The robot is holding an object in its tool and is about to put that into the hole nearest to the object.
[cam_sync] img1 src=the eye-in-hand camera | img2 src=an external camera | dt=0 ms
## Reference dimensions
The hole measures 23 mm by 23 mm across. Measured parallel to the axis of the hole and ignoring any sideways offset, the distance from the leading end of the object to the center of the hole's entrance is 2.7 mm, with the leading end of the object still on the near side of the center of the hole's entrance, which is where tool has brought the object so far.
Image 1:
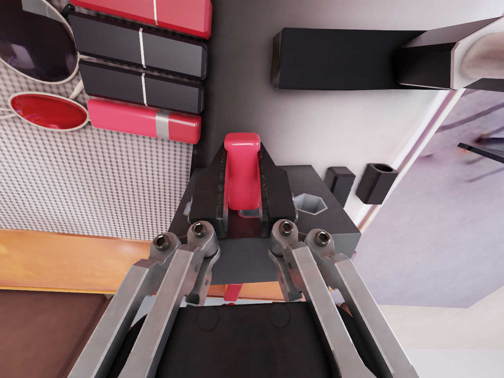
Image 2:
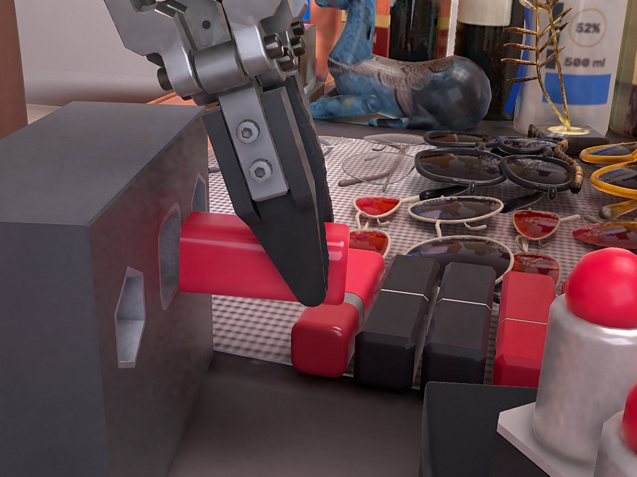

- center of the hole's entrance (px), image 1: (256,205)
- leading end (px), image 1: (243,201)
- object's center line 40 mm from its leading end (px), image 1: (242,146)
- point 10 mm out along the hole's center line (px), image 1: (256,193)
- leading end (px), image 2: (187,250)
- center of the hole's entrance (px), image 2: (171,255)
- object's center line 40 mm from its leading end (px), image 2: (326,262)
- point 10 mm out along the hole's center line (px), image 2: (206,256)
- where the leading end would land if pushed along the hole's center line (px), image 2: (178,250)
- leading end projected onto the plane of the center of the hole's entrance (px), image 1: (244,204)

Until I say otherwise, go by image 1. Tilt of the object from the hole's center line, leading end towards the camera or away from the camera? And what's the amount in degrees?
towards, 2 degrees

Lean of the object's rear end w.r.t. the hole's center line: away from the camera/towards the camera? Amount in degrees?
away, 2 degrees

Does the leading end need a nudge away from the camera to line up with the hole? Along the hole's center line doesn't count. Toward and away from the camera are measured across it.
no

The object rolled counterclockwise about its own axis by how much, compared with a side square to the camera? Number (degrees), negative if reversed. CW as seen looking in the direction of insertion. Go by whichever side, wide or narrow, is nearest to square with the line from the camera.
-1
